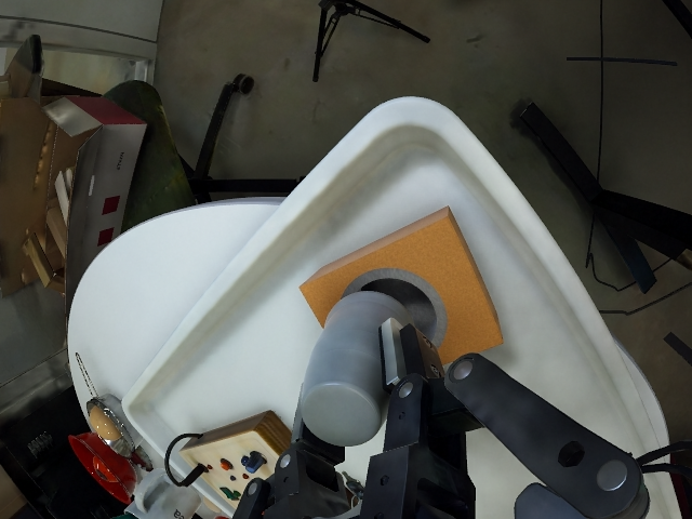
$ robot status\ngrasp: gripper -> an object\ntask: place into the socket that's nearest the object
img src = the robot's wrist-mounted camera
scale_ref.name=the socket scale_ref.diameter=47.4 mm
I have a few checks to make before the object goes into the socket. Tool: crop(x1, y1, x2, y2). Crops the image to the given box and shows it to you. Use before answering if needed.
crop(240, 190, 540, 490)
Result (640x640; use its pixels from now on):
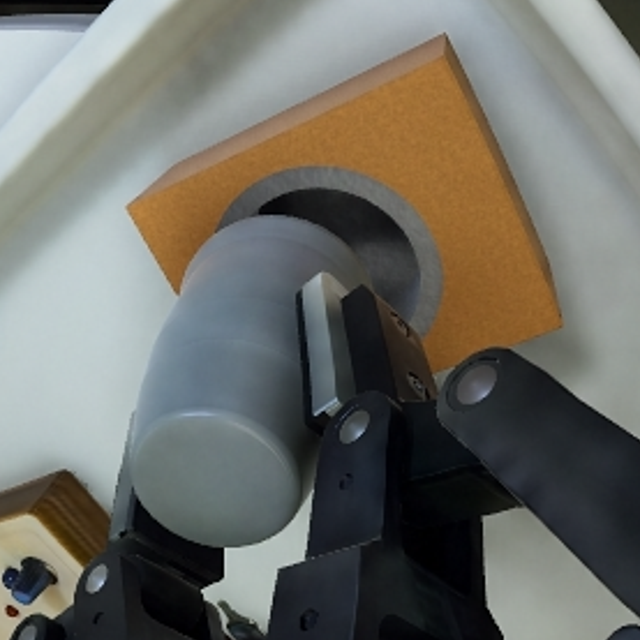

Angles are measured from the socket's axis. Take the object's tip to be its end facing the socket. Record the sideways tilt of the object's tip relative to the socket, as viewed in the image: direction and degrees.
Left, 3°

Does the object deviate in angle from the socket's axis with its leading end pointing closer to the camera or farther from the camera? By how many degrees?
Farther, 7°

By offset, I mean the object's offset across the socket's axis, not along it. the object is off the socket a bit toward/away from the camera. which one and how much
away, 7 mm

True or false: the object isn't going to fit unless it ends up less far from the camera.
True

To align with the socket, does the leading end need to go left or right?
Right
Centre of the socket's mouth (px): (323, 279)
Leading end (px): (277, 307)
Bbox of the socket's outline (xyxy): [230, 188, 420, 360]
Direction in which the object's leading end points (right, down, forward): [0.20, -0.19, 0.96]
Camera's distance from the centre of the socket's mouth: 18.0 cm
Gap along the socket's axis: 8 mm
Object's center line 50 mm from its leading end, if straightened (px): (212, 436)
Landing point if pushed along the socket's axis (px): (285, 291)
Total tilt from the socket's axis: 8°
